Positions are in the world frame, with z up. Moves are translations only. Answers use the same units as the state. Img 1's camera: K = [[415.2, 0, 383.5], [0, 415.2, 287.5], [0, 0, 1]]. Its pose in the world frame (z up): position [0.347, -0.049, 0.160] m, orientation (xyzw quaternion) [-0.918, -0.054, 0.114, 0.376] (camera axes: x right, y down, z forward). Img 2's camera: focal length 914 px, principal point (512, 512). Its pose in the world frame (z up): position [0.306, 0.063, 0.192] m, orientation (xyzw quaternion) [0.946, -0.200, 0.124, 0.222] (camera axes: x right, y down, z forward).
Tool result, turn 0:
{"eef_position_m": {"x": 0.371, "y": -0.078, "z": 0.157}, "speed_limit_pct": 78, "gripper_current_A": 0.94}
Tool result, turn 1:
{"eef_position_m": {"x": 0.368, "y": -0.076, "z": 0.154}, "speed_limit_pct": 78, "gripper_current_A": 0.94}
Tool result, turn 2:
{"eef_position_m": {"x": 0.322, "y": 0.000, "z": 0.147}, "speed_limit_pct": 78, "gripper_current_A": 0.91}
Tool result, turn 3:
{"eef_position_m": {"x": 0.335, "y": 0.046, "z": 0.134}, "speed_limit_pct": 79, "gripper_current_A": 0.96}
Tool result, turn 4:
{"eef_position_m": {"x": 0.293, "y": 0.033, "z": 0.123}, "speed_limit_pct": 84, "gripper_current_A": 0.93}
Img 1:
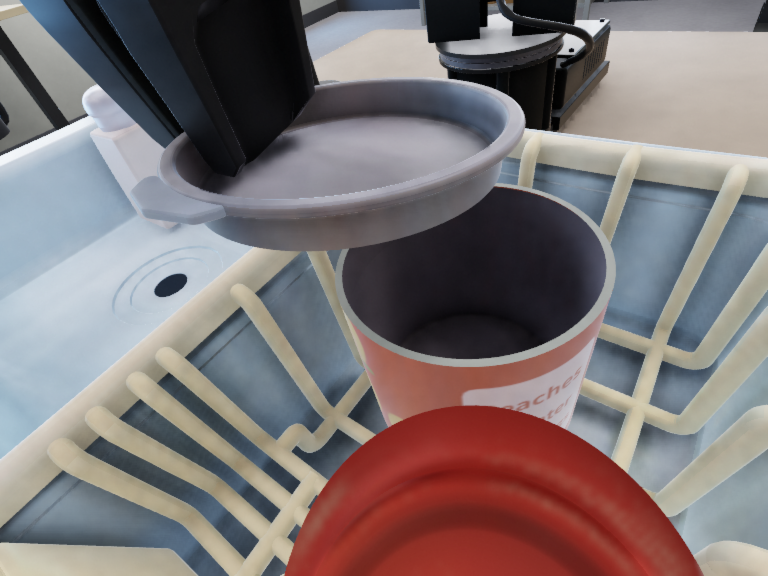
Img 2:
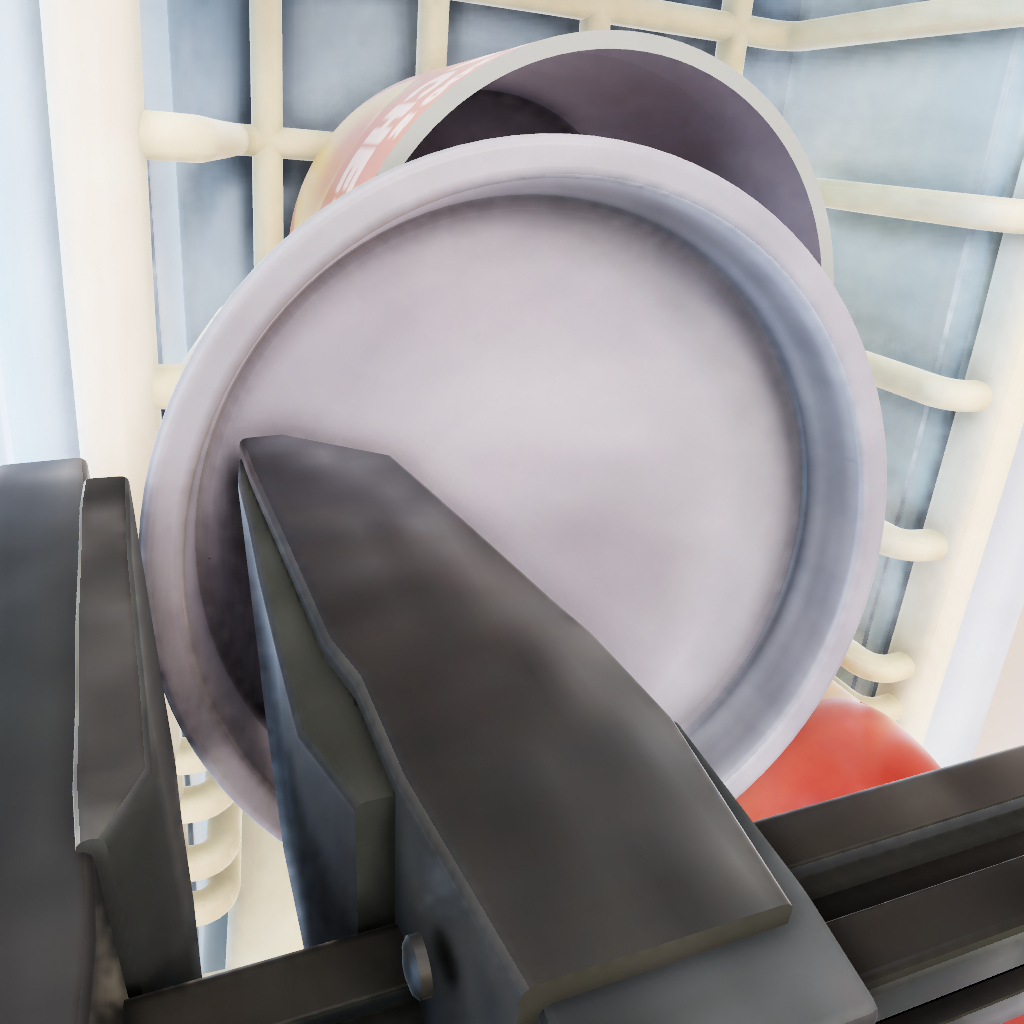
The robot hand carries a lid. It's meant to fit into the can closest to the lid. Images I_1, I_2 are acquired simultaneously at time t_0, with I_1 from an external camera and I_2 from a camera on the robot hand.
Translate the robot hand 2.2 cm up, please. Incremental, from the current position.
{"x": 0.000, "y": 0.000, "z": 0.022}
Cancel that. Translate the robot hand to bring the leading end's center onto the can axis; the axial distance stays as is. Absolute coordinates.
{"x": 0.315, "y": 0.037, "z": 0.123}
